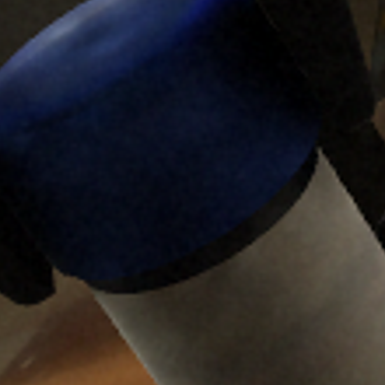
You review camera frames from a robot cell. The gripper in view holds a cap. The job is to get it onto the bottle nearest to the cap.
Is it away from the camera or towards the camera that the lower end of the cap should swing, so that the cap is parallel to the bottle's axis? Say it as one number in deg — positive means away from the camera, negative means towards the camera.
-1

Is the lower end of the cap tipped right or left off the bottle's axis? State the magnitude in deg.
1 degree right

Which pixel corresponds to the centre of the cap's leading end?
[177, 176]

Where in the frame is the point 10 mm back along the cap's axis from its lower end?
[120, 93]

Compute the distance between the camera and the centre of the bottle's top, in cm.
13.6 cm

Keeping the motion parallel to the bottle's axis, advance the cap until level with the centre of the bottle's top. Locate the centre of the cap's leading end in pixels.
[190, 197]
